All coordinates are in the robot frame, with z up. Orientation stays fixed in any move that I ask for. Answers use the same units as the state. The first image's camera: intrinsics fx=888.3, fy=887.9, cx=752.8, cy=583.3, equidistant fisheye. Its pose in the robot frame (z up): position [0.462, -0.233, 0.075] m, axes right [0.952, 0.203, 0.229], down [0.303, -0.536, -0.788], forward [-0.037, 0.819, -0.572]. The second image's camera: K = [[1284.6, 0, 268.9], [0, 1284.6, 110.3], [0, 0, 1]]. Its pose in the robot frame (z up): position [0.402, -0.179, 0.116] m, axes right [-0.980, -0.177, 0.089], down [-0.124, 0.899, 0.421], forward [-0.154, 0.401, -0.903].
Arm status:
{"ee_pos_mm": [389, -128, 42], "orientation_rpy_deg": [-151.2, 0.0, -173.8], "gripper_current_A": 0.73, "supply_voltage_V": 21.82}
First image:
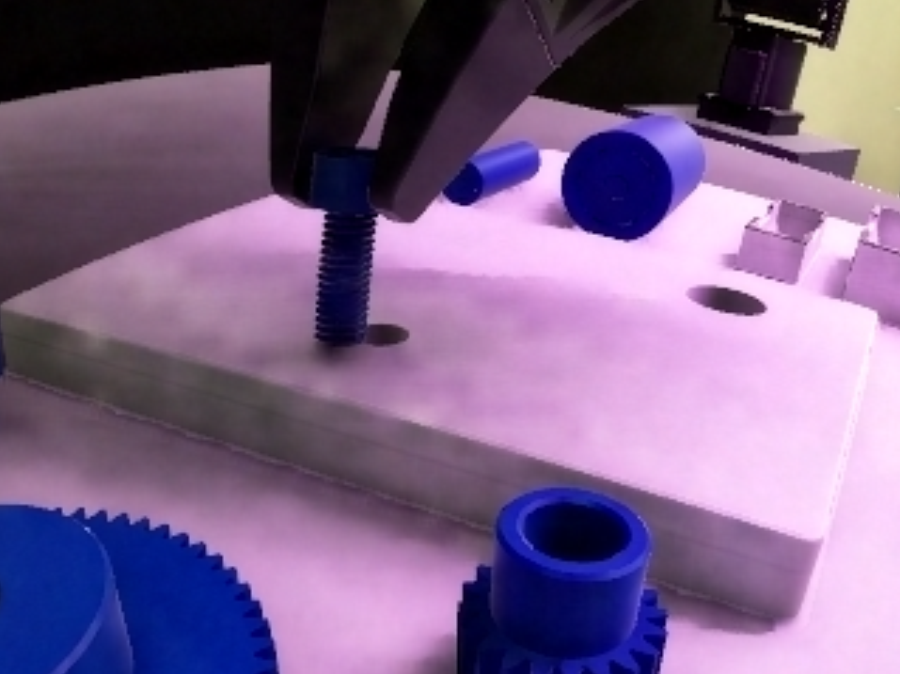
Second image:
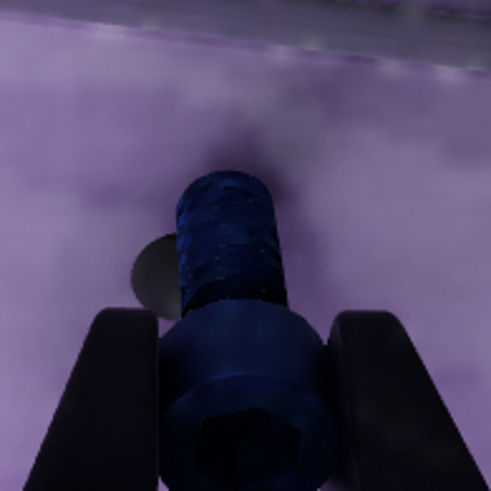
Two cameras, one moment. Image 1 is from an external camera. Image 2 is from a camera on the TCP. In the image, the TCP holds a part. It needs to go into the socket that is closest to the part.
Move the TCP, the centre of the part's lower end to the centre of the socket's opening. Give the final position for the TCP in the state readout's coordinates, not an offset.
[391, -120, 40]

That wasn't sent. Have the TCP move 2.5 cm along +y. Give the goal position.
[389, -103, 42]

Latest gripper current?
0.73 A
